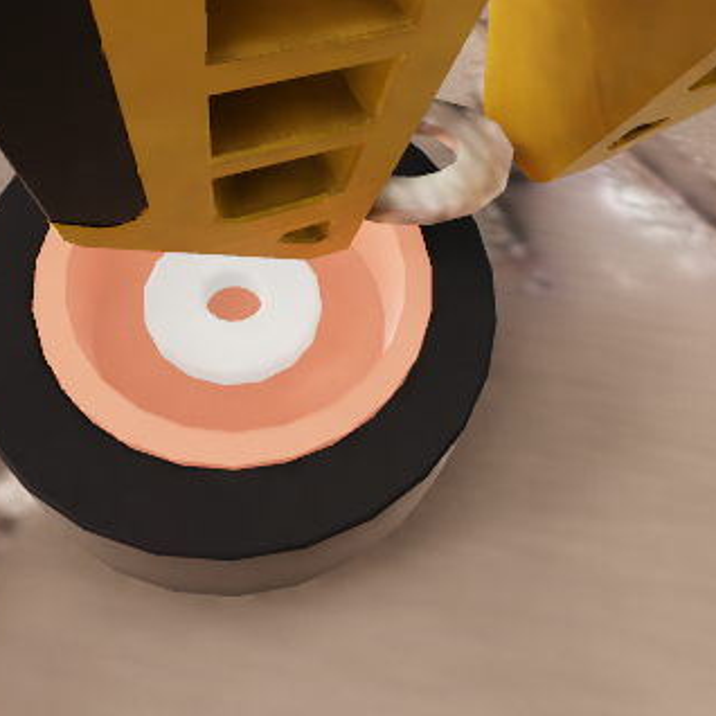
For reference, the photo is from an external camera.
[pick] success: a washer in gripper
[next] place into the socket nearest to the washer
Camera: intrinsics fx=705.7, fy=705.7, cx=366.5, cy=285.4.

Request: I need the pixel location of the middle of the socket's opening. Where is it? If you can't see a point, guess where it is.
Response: (239, 264)
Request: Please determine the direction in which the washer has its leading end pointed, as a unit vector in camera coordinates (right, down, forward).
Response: [0.00, 0.73, 0.68]
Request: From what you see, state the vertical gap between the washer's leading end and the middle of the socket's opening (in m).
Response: 0.0117
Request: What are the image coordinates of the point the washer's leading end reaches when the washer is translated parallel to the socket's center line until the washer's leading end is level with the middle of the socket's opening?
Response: (391, 220)
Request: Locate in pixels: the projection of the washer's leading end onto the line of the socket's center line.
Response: (236, 204)
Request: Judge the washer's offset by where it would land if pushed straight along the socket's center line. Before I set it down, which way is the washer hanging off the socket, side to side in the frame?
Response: Right
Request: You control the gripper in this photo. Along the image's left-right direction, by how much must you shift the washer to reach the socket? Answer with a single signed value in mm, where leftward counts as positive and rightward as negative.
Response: +19.5 mm
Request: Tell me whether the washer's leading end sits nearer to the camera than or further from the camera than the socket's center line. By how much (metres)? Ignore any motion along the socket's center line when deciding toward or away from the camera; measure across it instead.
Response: 0.0102 m further
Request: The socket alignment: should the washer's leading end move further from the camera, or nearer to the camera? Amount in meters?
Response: 0.0102 m nearer
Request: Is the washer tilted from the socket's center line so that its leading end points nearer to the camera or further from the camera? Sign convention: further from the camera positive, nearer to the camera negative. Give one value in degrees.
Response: -12.8
